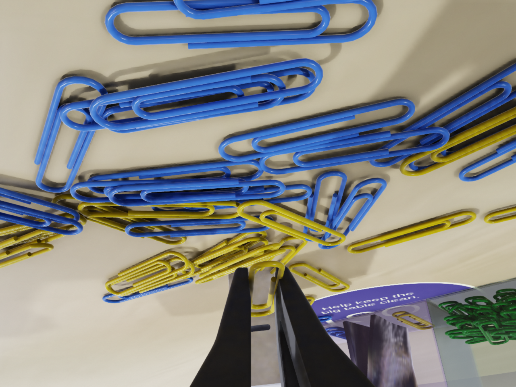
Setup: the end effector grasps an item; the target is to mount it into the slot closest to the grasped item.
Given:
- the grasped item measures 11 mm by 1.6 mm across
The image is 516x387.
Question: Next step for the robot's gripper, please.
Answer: Tilt the item's rear end 5 degrees left, pivoting on its leading end. Shift the item 2.9 mm left and 4.7 mm up in the image. Then slide it straight in.
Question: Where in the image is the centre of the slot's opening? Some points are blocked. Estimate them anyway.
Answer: (256, 328)
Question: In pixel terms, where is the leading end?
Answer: (258, 314)
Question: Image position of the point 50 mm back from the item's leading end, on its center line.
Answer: (264, 263)
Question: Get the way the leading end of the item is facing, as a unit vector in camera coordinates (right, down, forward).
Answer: [-0.03, 0.48, 0.88]
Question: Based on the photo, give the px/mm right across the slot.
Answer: 2.4
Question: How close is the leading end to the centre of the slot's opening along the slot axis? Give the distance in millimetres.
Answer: Can't tell exactly from nearly end-on: probably 31 to 53 mm. A side view would help.
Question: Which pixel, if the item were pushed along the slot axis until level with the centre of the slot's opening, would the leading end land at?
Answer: (263, 339)
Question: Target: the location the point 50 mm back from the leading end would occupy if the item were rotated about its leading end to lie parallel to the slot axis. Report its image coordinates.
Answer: (247, 263)
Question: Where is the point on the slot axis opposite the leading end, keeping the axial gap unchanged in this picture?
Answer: (249, 301)
